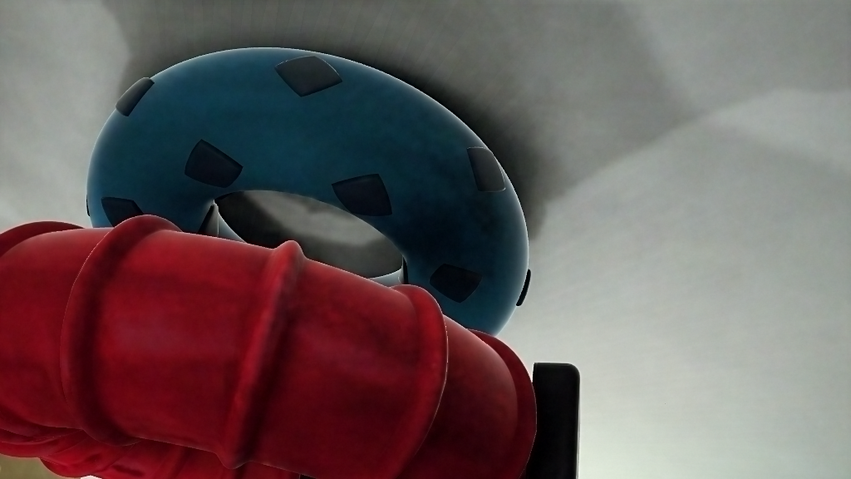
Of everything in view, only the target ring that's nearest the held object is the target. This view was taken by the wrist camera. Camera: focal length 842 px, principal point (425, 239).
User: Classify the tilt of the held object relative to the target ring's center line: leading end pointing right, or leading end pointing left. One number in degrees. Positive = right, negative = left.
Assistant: -3

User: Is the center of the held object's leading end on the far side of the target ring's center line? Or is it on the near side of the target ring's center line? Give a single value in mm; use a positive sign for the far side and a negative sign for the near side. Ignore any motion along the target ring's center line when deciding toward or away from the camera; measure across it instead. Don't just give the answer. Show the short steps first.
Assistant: Leading end at (272, 325), target ring at (289, 293)
Gap along the axis ≈ 24.0 mm
Pushed straight on, it lands at (308, 220)
Its miss has a component of 75.3 px to the near side
Scale that way ≈ 2.95 px/mm
Offset = 75.3 / 2.95 = 25.5 mm
So: -25.5

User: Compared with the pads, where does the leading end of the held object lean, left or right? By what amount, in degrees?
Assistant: 4 deg right

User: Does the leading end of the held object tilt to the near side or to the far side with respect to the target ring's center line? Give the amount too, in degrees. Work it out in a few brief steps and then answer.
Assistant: If it were straight, the held object would be seen about 59° from end-on
It's seen about 73° from end-on
Its back end leans 73 - 59 = 14° to the far side, so its leading end points to the near side
So: 14 deg to the near side

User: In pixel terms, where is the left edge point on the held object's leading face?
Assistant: (22, 259)

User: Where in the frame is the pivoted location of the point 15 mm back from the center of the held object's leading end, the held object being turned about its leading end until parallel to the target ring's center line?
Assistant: (245, 403)

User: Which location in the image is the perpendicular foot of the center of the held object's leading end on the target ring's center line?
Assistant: (255, 392)
